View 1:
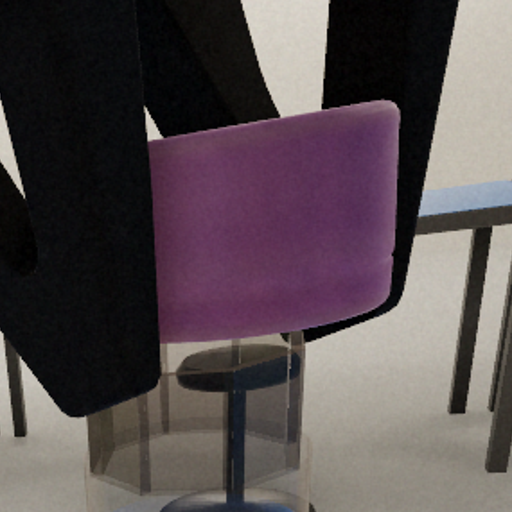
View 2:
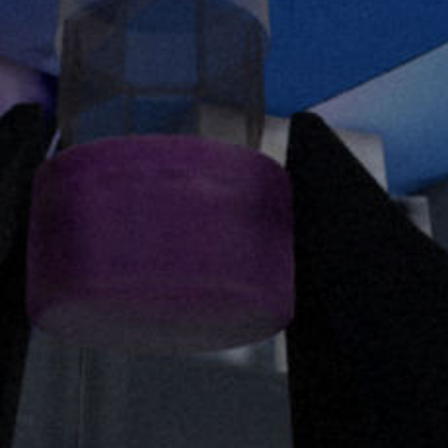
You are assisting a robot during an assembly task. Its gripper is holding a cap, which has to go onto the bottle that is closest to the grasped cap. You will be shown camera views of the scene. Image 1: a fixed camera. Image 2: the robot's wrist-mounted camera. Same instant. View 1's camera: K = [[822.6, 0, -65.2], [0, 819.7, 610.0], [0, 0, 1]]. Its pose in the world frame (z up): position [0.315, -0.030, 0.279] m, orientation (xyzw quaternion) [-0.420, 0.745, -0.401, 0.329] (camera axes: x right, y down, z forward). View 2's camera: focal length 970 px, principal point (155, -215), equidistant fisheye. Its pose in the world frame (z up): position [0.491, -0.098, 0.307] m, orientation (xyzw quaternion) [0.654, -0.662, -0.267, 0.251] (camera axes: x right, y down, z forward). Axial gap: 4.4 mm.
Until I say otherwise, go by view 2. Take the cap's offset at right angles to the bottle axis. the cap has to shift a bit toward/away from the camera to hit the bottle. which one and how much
toward, 5.2 mm

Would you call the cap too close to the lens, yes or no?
No

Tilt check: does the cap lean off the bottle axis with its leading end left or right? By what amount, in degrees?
0 deg
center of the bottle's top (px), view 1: (192, 348)
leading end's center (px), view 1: (226, 311)
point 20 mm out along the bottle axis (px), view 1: (191, 149)
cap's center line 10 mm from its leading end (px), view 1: (227, 207)
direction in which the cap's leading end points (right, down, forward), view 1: [0.15, 0.87, 0.46]
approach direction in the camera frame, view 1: [0.15, 0.87, 0.46]
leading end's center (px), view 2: (161, 189)
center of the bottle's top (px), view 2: (161, 137)
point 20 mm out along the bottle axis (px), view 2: (158, 302)
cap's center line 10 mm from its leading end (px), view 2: (160, 269)
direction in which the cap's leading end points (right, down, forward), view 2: [0.02, -0.68, 0.73]
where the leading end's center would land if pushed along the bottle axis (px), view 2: (162, 156)
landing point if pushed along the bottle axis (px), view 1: (226, 353)

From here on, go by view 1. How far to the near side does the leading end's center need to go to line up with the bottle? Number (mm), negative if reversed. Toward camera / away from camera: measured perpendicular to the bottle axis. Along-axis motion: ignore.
-3.8

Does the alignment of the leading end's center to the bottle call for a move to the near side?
no
